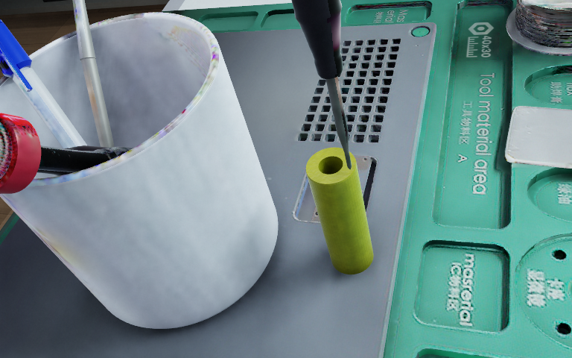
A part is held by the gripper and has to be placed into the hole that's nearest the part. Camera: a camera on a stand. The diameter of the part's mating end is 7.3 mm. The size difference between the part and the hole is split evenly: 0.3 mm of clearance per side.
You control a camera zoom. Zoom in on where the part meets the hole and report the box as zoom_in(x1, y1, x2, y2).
zoom_in(300, 70, 420, 190)
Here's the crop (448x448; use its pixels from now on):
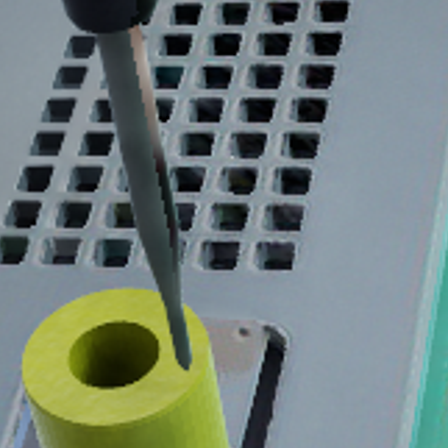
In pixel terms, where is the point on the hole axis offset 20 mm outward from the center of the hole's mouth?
[72, 180]
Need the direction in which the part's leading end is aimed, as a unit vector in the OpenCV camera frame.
[0.22, 0.75, 0.62]
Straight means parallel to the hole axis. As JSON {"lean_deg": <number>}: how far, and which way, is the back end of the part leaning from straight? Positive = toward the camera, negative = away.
{"lean_deg": -7}
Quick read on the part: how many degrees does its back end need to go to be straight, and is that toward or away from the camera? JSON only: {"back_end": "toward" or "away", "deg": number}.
{"back_end": "toward", "deg": 7}
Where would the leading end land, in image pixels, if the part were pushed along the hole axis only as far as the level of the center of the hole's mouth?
[188, 376]
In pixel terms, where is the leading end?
[186, 369]
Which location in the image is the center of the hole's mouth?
[113, 354]
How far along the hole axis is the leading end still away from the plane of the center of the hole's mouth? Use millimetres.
0.9 mm
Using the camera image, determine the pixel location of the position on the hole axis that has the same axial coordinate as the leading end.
[112, 347]
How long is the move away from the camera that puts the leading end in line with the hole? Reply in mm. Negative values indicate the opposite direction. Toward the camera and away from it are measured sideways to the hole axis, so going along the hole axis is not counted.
+4.5
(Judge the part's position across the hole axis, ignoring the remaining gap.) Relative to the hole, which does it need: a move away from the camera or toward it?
away
